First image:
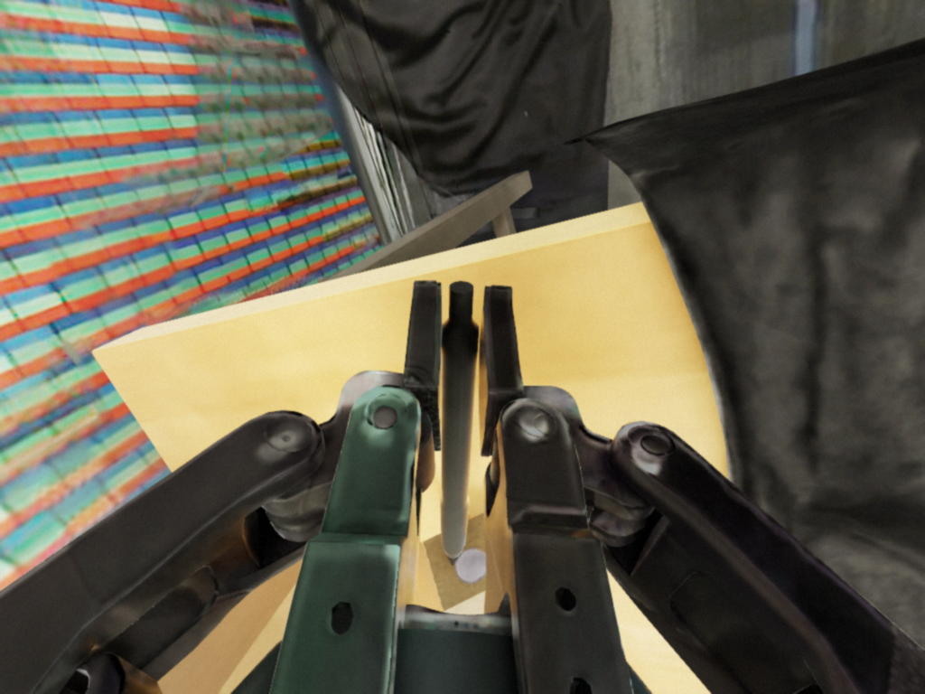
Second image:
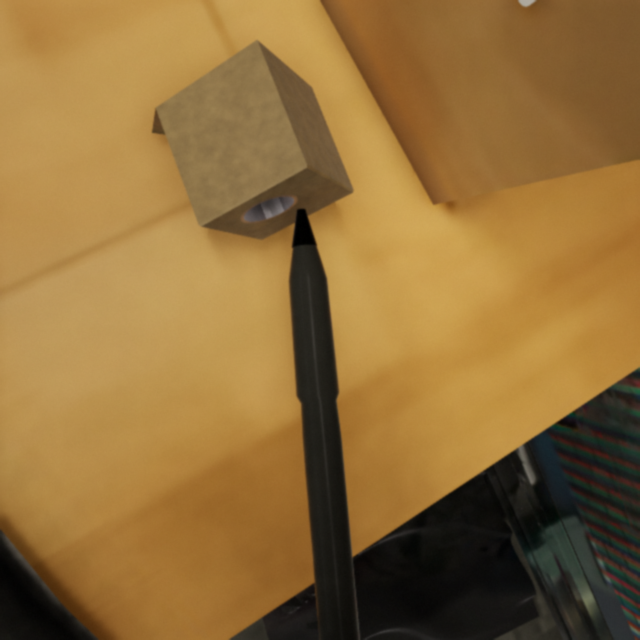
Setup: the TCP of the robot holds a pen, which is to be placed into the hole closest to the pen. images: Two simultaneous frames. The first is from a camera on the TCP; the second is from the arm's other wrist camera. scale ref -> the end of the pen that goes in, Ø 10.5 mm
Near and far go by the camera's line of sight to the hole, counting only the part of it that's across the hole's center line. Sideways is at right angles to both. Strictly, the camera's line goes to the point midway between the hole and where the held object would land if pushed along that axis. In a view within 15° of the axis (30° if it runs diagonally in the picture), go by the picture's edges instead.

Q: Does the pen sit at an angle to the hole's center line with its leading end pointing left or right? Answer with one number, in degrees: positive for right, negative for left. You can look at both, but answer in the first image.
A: -15.9

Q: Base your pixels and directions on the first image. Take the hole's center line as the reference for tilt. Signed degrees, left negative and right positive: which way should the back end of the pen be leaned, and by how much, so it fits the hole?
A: -15.9°

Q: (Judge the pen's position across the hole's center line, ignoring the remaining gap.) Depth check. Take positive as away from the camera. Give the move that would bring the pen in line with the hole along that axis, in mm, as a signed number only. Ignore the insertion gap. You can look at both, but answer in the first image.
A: -4.3

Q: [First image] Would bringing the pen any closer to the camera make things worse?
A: No
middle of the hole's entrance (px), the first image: (471, 565)
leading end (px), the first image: (452, 563)
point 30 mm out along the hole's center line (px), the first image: (453, 534)
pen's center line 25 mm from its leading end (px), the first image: (453, 532)
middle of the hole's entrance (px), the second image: (269, 209)
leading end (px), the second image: (301, 209)
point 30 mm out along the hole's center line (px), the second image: (310, 316)
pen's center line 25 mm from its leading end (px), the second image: (309, 305)
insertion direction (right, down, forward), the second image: [-0.36, -0.93, 0.12]
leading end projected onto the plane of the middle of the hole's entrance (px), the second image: (296, 198)
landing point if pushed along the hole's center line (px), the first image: (454, 566)

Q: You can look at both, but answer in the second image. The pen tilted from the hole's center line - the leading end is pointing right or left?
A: right

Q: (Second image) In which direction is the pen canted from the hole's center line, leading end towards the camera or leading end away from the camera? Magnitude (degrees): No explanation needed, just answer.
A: 4.3° towards

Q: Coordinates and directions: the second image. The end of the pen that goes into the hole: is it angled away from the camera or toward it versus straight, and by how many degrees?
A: Toward the camera, 4.3°
